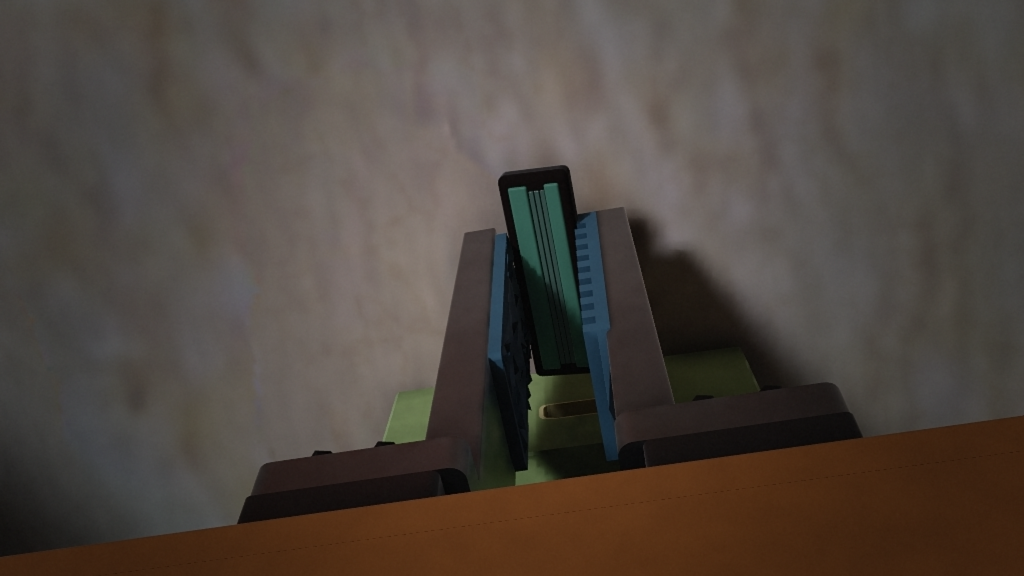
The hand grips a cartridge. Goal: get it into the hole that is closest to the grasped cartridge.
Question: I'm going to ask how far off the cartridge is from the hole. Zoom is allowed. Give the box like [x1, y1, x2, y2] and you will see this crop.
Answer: [360, 100, 710, 450]
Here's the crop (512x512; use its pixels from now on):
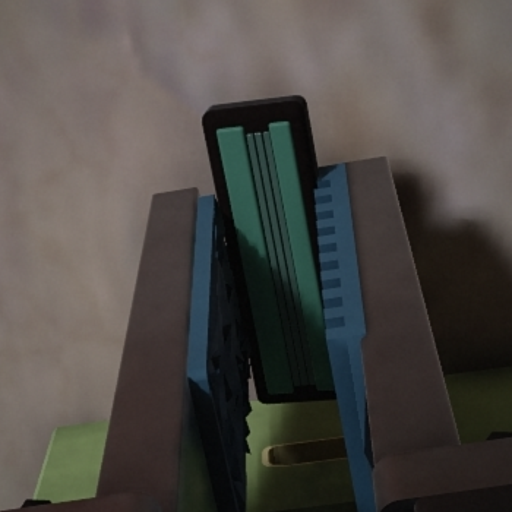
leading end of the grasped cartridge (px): [307, 396]
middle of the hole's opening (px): [319, 450]
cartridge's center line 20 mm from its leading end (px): [280, 255]
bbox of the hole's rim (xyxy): [267, 435, 372, 465]
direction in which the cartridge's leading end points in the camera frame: [0.18, 0.90, 0.39]

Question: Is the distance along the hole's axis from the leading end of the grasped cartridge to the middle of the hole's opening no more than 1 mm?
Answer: no
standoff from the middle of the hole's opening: 7.0 mm
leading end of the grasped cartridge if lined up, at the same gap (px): [312, 401]
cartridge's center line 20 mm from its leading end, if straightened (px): [285, 250]
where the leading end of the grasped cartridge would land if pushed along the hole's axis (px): [314, 445]

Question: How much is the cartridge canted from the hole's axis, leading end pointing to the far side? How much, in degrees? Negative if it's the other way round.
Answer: 4

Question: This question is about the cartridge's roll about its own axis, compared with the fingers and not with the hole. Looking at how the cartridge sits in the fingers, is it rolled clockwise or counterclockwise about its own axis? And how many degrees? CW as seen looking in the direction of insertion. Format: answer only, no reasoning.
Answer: 10 degrees clockwise

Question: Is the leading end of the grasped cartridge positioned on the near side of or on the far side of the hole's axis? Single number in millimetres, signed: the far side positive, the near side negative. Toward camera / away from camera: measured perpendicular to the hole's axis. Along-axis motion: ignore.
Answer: 1.8

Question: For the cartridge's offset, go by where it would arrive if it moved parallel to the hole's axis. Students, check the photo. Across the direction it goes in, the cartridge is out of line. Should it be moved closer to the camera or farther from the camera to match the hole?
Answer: Closer

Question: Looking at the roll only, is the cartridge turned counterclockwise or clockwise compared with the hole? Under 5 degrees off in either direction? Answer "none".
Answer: clockwise

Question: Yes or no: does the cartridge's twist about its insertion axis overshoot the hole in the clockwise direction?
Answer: Yes

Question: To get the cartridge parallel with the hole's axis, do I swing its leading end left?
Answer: yes

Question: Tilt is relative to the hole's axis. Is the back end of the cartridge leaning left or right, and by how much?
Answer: Left, 2°

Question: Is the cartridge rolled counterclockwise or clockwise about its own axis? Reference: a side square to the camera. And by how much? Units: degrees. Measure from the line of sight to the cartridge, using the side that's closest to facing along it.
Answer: 14 degrees clockwise
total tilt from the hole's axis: 4 degrees
